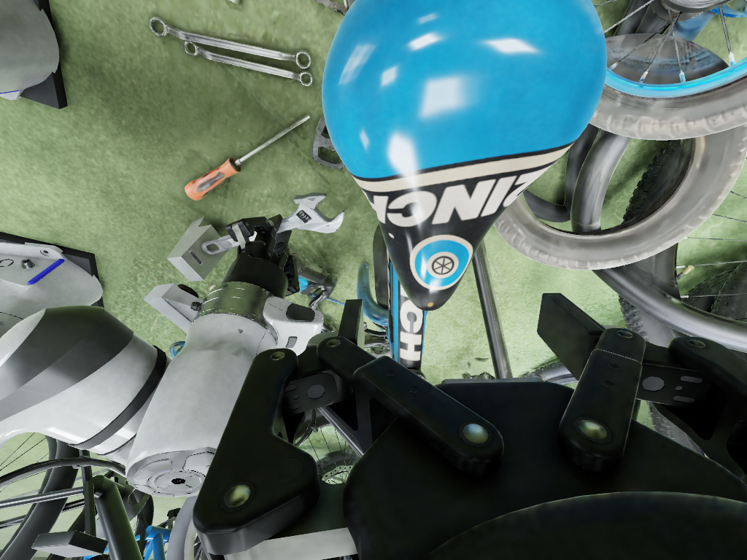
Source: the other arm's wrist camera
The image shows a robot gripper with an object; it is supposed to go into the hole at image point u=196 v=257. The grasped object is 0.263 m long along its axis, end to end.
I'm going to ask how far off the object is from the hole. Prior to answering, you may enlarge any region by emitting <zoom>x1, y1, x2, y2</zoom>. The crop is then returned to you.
<zoom>170, 190, 270, 290</zoom>
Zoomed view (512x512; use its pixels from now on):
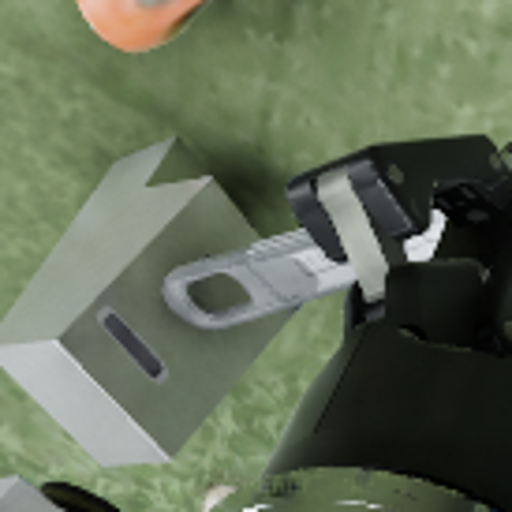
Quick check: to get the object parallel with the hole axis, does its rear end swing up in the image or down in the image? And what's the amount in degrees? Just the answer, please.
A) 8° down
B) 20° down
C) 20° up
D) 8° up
A
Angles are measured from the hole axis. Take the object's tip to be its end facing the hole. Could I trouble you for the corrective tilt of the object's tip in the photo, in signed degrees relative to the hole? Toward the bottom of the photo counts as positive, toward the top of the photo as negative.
-8°
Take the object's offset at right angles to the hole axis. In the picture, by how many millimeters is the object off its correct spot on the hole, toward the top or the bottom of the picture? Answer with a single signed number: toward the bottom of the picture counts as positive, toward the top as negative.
-11.2 mm
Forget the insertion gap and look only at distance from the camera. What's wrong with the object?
Too far from the camera.
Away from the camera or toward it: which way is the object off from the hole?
away
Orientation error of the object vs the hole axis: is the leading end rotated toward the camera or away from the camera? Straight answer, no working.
toward
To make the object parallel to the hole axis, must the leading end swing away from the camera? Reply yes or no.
yes
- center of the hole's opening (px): (133, 345)
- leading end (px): (174, 306)
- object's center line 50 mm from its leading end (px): (292, 270)
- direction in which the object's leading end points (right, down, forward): [-0.93, 0.20, 0.32]
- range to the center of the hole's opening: 62.2 cm
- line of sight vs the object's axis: 46°
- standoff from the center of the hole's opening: 4.7 mm
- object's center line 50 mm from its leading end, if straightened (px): (281, 293)
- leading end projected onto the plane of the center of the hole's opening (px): (164, 307)
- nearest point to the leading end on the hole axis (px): (143, 344)
